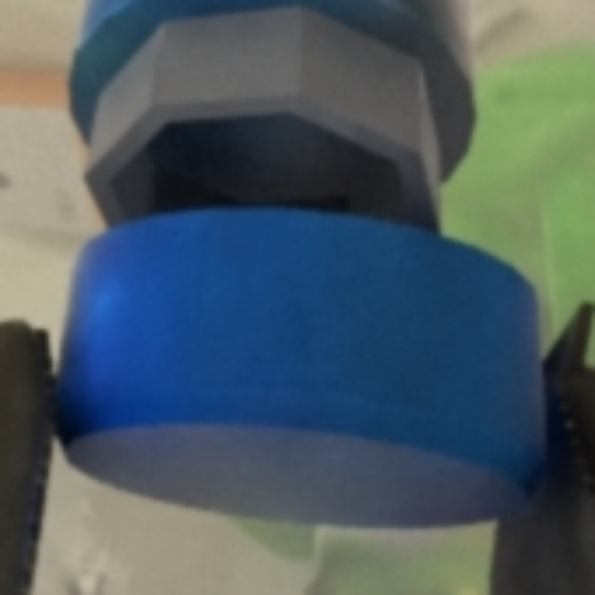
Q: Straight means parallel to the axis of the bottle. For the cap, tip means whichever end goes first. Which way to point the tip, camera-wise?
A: Away from the camera.

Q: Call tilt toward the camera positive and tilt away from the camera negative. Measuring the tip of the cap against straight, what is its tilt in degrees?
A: +14°

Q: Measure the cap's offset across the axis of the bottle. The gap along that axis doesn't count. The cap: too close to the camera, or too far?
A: Too far

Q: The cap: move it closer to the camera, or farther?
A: Closer

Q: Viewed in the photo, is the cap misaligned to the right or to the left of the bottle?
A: Right
